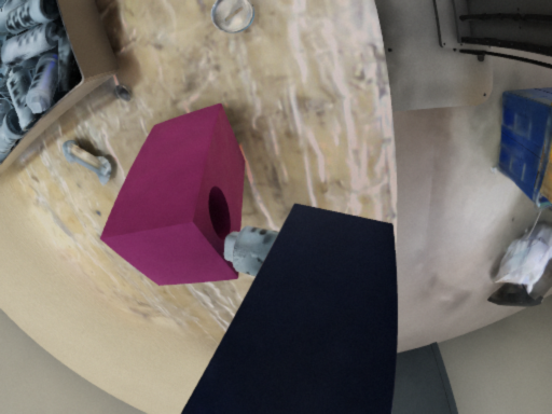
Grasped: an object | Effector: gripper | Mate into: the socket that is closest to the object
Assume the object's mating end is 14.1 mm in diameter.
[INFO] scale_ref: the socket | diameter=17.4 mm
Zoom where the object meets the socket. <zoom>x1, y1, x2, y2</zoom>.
<zoom>120, 140, 360, 380</zoom>
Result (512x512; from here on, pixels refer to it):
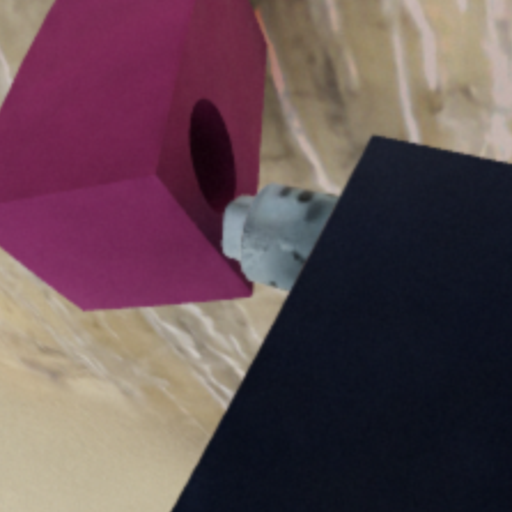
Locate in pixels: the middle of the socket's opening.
(214, 155)
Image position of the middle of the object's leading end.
(231, 224)
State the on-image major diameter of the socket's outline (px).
118 px
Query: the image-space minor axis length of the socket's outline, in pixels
42 px
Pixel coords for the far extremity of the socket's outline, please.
(233, 155)
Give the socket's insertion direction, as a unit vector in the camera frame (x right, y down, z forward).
[-0.97, 0.18, 0.15]
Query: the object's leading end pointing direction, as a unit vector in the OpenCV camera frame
[-0.96, -0.18, 0.23]
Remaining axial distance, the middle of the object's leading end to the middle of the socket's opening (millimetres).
2.6 mm
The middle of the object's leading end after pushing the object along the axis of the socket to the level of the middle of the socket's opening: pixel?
(214, 226)
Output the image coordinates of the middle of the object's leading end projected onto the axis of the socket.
(230, 153)
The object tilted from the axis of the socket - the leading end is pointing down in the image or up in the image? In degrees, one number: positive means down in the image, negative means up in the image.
-20
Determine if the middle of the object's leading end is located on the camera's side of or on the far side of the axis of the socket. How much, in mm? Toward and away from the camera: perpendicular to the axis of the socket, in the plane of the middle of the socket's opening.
Camera's side, 4.7 mm
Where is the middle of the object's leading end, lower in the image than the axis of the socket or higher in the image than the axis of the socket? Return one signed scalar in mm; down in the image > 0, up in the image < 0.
10.0
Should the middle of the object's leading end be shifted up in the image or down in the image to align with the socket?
Up
